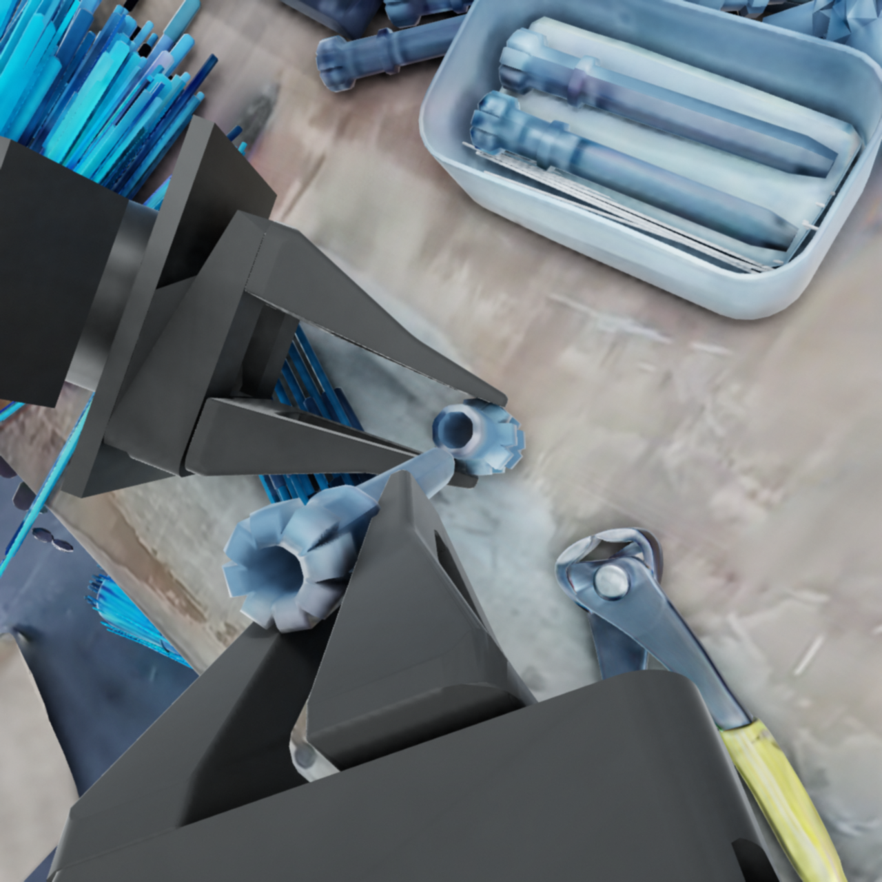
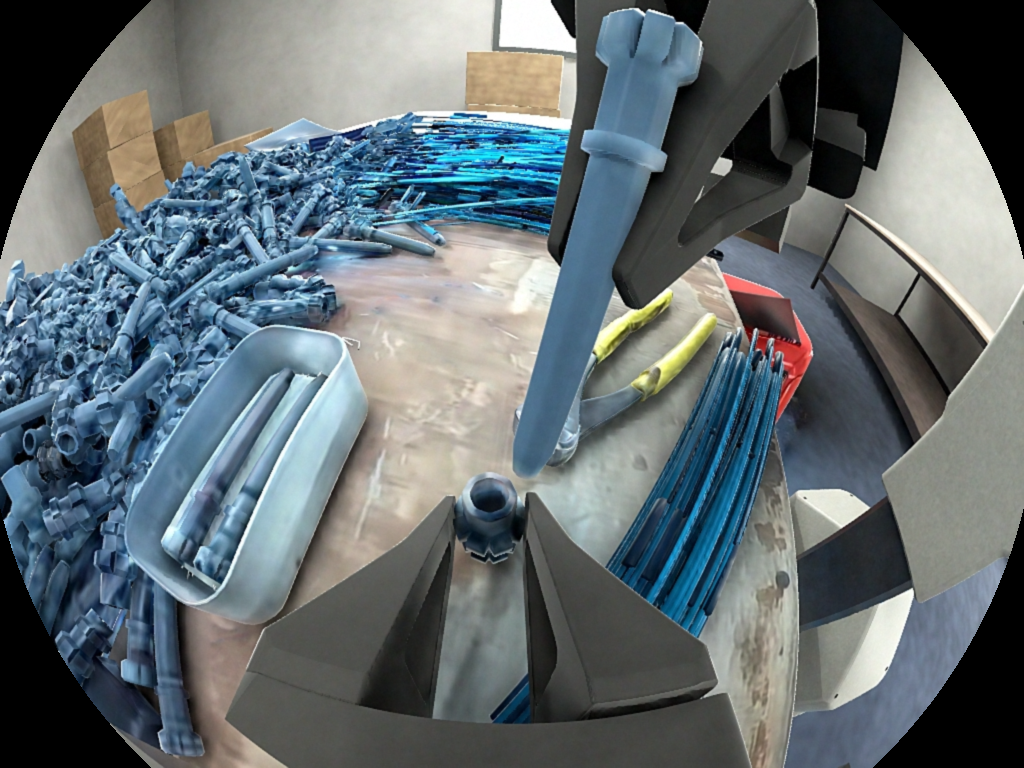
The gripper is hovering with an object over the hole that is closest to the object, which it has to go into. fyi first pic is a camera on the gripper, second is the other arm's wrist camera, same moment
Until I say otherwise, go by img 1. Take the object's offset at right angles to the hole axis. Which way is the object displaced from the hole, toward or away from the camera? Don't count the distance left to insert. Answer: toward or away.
toward

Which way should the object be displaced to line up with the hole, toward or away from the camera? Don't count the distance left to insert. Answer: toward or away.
away

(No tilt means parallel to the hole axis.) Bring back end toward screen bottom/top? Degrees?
Toward screen top, 10.1°

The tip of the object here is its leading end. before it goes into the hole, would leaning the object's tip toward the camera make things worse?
no
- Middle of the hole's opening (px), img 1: [455, 430]
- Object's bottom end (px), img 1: [442, 462]
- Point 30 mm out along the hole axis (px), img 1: [408, 416]
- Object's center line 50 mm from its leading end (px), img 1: [385, 499]
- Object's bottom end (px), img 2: [525, 469]
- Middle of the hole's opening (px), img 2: [489, 494]
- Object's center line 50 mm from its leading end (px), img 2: [586, 279]
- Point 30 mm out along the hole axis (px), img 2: [491, 430]
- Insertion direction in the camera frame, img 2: [-0.06, 0.68, 0.73]
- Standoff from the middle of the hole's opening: 8.7 mm
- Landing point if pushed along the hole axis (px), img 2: [522, 484]
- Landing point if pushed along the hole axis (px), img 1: [454, 464]
